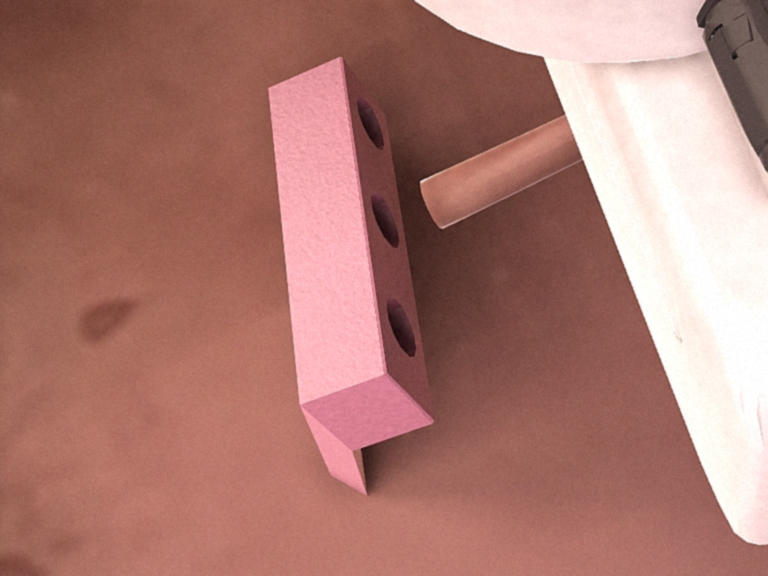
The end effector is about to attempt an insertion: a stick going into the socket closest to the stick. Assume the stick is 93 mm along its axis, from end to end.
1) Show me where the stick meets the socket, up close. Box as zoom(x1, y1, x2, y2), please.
zoom(290, 0, 640, 350)
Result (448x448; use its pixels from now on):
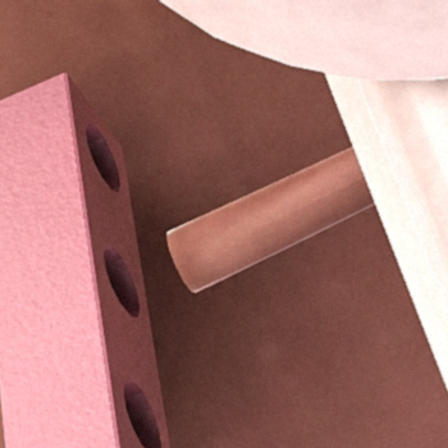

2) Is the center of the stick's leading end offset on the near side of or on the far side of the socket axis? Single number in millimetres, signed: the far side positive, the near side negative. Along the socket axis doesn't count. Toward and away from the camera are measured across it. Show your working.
Leading end at (181, 262), socket at (121, 281)
Gap along the axis ≈ 11.3 mm
Pushed straight in, it lands at (124, 284)
Its miss has a component of 0.8 px to the far side
Scale that way ≈ 1.54 px/mm
Offset = 0.8 / 1.54 = 0.5 mm
So: +0.5

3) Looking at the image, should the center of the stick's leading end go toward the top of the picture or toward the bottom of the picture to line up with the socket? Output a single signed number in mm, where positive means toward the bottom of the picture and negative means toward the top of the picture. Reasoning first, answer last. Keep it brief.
Leading end at (181, 262), socket at (121, 281)
Gap along the axis ≈ 11.3 mm
Pushed straight in, it lands at (124, 284)
Its miss has a component of 4.2 px toward the bottom of the picture
Scale that way ≈ 5.61 px/mm
Offset = 4.2 / 5.61 = 0.7 mm
So: -0.7

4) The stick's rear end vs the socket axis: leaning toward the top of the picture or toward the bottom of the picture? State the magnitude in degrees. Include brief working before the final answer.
Leading end at (181, 262)
30 mm back along its center line: (337, 193)
If it were straight, that would be at (338, 200)
The difference has a component of 7.2 px toward the top of the picture
At about 5.81 px/mm, that's 7.2 / 5.81 = 1.2 mm
Its rear end leans asin(1.2 / 30) = 2° that way, so its leading end points toward the bottom of the picture
So: Up, 2 degrees

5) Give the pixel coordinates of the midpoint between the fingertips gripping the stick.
(443, 158)

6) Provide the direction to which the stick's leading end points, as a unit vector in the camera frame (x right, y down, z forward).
[-0.89, 0.38, 0.25]

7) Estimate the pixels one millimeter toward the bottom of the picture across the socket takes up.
5.6

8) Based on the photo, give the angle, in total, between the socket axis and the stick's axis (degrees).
3 degrees
